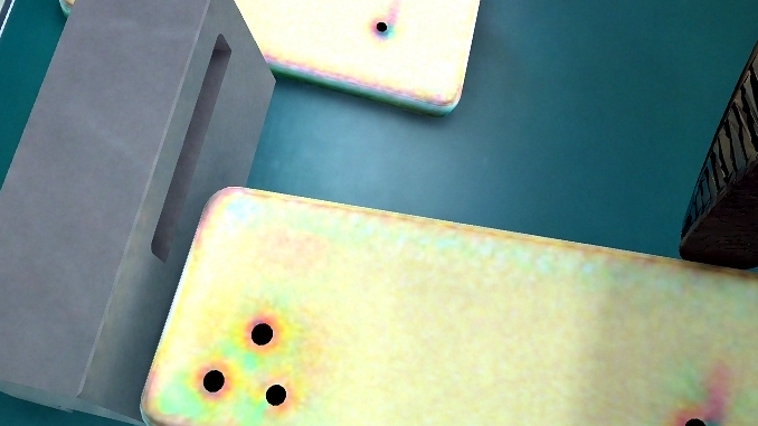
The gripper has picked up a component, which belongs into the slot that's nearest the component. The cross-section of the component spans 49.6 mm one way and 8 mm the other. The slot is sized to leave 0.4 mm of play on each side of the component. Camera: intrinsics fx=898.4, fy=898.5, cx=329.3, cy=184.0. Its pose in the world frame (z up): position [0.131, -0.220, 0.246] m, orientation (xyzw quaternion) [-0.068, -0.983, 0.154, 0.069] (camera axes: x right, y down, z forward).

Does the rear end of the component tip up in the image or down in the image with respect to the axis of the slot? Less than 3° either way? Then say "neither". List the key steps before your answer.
Leading end at (178, 302)
50 mm back along its center line: (431, 354)
If it were straight, that would be at (432, 352)
The difference has a component of 2.3 px down in the image
At about 5.66 px/mm, that's 2.3 / 5.66 = 0.4 mm
Its rear end leans asin(0.4 / 50) = 0° that way
Answer: neither

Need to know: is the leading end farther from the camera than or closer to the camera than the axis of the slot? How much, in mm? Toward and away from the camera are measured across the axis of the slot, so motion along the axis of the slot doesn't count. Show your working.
Leading end at (178, 302), slot at (193, 144)
Gap along the axis ≈ 7.6 mm
Pushed straight in, it lands at (143, 295)
Its miss has a component of 22.2 px closer to the camera
Scale that way ≈ 2.14 px/mm
Offset = 22.2 / 2.14 = 10.4 mm
Answer: closer, 10.4 mm

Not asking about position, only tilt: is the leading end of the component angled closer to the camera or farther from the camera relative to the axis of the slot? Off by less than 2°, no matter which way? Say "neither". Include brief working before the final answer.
Leading end at (178, 302)
50 mm back along its center line: (431, 354)
If it were straight, that would be at (432, 352)
The difference has a component of 0.3 px closer to the camera
At about 0.92 px/mm, that's 0.3 / 0.92 = 0.3 mm
Its rear end leans asin(0.3 / 50) = 0° that way
Answer: neither

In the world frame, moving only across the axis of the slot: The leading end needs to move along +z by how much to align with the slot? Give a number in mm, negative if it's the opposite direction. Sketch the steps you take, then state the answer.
Move down in the image ≈ -31.8 mm, along [0.29, 0.92, -0.26]
Move farther from the camera ≈ 10.4 mm, along [-0.39, -0.14, -0.91]
z: -31.8 × -0.26 + 10.4 × -0.91 = -1.2 mm
Answer: -1.2

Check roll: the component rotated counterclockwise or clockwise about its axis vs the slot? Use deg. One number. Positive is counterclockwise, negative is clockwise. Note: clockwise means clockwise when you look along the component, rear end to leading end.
-2

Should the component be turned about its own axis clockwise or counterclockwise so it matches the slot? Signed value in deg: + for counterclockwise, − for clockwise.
2

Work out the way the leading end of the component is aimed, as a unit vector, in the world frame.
[0.87, -0.37, -0.32]

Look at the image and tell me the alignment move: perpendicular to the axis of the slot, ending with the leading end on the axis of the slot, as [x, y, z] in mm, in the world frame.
[-13.1, -30.8, -1.0]

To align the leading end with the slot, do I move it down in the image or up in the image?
up

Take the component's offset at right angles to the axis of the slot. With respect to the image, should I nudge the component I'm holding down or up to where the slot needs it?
up

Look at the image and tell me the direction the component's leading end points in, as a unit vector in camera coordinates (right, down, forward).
[-0.95, -0.15, 0.28]
